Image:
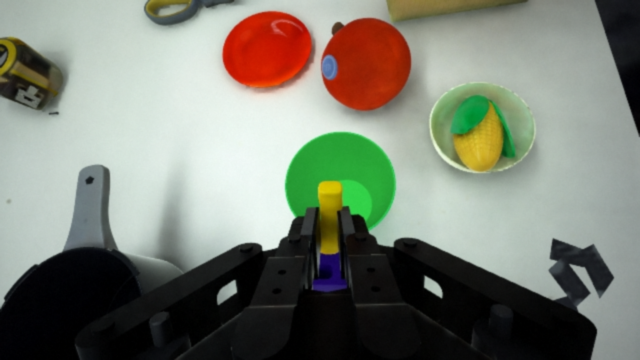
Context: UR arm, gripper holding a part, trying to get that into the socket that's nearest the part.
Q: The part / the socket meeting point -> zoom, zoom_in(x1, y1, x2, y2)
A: zoom_in(290, 190, 400, 300)
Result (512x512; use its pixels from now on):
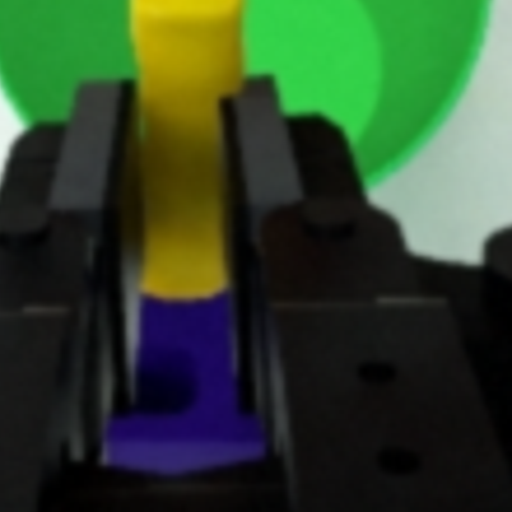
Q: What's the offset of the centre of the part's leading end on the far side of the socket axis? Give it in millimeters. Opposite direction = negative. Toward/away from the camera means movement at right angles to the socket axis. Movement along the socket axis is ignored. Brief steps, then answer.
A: Leading end at (182, 273), socket at (151, 380)
Gap along the axis ≈ 23.5 mm
Pushed straight in, it lands at (179, 369)
Its miss has a component of 11.4 px away from the camera
Scale that way ≈ 6.33 px/mm
Offset = 11.4 / 6.33 = 1.8 mm
Final answer: +1.8
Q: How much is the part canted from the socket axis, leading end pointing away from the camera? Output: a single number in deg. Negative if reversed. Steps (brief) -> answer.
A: Leading end at (182, 273)
30 mm back along its center line: (184, 119)
If it were straight, that would be at (186, 123)
The difference has a component of 4.1 px away from the camera
At about 6.54 px/mm, that's 4.1 / 6.54 = 0.6 mm
Its back end leans asin(0.6 / 30) = 1° that way, so its leading end points toward the camera
Final answer: -1
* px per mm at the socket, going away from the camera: 6.4
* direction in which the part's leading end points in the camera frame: [0.01, 0.75, 0.66]
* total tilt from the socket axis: 1°
